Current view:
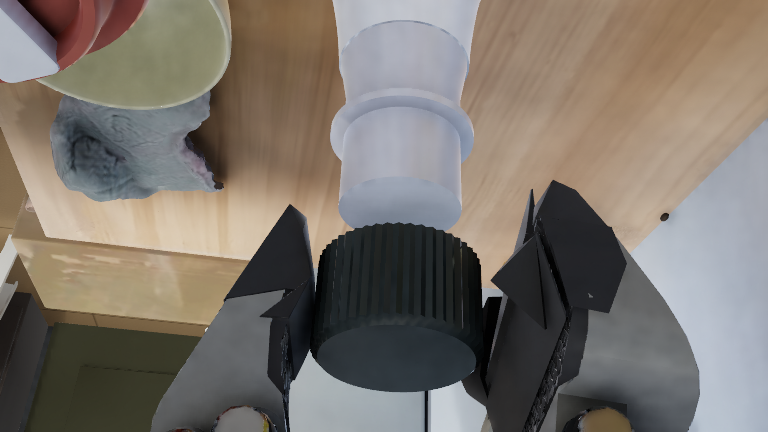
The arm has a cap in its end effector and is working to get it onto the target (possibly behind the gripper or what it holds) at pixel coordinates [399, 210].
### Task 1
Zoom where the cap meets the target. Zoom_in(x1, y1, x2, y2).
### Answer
zoom_in(190, 50, 570, 430)
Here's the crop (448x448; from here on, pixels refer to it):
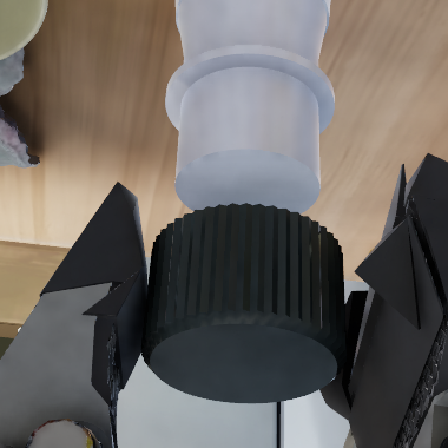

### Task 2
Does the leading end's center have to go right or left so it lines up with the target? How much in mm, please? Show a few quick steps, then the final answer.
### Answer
Leading end at [247, 257], target at [247, 189]
Gap along the axis ≈ 16.2 mm
Pushed straight on, it lands at [249, 174]
Its miss has a component of 1.5 px right
Scale that way ≈ 5.66 px/mm
Offset = 1.5 / 5.66 = 0.3 mm
Final answer: 0.3 mm left

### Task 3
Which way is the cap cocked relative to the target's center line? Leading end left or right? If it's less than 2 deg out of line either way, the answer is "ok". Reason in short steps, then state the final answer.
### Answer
Leading end at [247, 257]
10 mm back along its center line: [245, 311]
If it were straight, that would be at [245, 313]
The difference has a component of 0.4 px left
At about 6.31 px/mm, that's 0.4 / 6.31 = 0.1 mm
Its rear end leans asin(0.1 / 10) = 1° that way, so its leading end points right
Final answer: ok

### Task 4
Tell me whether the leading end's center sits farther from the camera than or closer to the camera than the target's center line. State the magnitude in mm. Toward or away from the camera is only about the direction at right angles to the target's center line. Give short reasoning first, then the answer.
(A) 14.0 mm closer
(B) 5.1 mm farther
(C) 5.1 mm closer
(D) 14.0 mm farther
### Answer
Leading end at [247, 257], target at [247, 189]
Gap along the axis ≈ 16.2 mm
Pushed straight on, it lands at [249, 174]
Its miss has a component of 15.3 px closer to the camera
Scale that way ≈ 2.99 px/mm
Offset = 15.3 / 2.99 = 5.1 mm
Final answer: C

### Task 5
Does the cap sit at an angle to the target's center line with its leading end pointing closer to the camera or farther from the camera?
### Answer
farther

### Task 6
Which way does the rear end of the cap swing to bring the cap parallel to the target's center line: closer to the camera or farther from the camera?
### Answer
farther

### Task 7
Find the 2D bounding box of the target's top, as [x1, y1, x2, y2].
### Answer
[174, 149, 320, 225]

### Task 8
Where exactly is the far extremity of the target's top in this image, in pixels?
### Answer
[246, 225]

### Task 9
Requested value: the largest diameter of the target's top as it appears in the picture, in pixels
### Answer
146

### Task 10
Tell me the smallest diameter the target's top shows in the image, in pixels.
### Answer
76

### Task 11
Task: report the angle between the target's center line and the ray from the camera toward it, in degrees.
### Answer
59

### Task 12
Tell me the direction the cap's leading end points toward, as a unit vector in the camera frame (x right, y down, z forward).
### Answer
[0.04, -0.81, 0.58]
